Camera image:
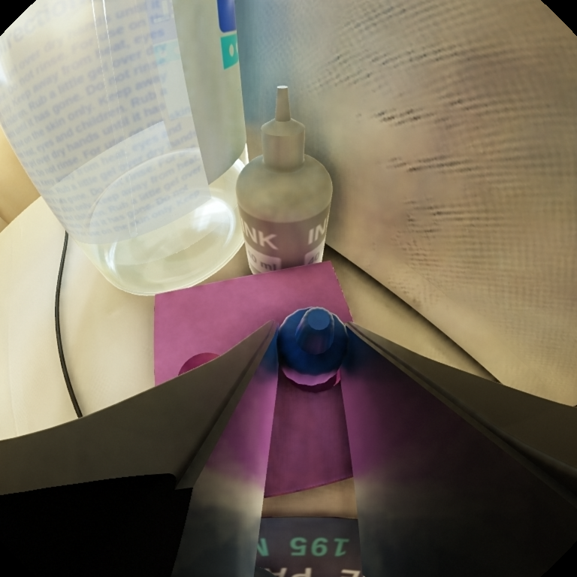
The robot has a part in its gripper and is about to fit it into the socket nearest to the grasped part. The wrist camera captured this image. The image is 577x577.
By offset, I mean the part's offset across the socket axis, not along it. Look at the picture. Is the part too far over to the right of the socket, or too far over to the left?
left
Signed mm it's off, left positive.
2.0 mm
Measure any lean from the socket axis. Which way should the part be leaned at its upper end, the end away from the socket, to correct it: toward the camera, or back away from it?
Back away from it
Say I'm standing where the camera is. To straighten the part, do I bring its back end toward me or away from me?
Away
